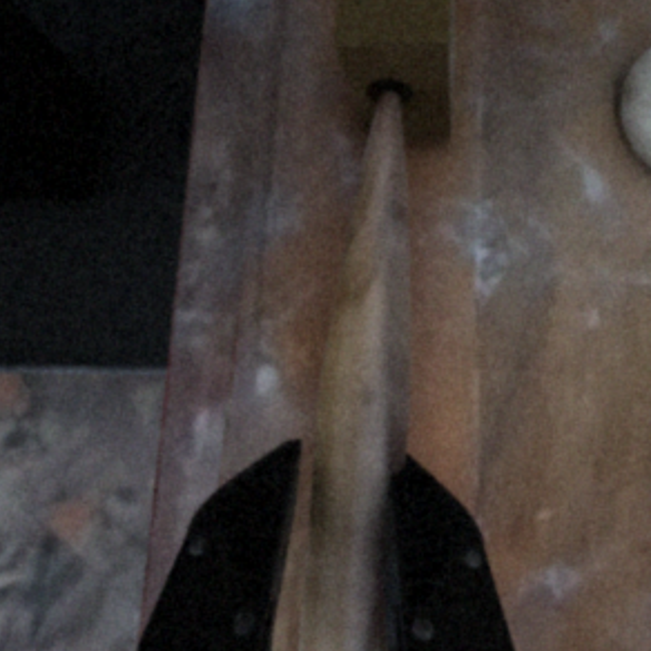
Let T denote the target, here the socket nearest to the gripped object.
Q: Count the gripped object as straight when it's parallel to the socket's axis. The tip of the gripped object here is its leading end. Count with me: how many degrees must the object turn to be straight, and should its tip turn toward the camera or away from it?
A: 3 degrees, toward the camera.
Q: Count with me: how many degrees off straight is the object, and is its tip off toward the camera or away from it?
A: 3 degrees, away from the camera.
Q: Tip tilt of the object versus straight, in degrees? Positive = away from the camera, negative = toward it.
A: +3°
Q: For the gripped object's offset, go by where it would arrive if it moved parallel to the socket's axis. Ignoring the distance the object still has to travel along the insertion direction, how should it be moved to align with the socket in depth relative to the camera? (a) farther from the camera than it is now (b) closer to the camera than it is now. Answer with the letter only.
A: a
